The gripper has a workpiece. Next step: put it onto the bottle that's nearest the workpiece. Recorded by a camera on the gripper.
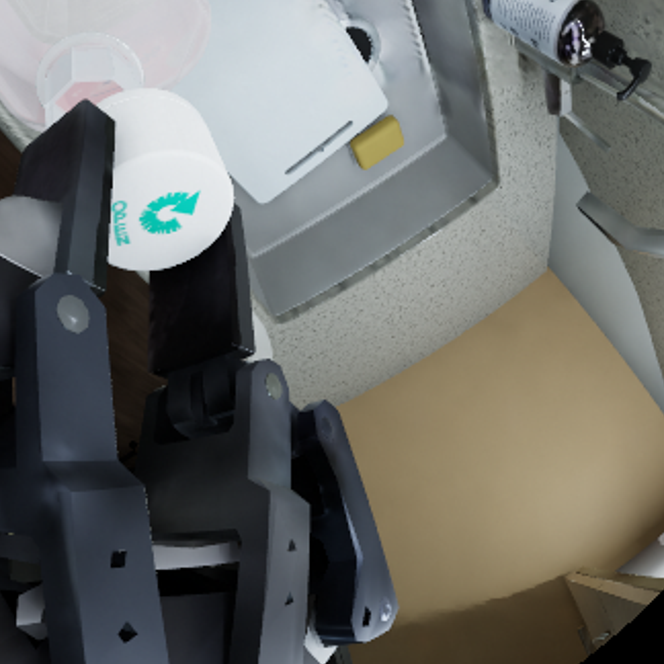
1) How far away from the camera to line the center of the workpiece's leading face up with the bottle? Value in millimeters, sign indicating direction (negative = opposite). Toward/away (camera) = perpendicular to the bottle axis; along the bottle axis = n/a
1.9
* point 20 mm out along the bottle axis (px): (100, 166)
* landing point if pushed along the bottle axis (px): (127, 109)
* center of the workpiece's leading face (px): (137, 153)
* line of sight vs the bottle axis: 31°
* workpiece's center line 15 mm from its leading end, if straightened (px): (146, 195)
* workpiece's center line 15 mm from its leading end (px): (152, 193)
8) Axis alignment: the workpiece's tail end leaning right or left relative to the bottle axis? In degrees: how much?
5° right
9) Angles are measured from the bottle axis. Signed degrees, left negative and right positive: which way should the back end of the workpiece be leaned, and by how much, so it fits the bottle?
-5°
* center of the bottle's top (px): (95, 121)
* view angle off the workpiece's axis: 35°
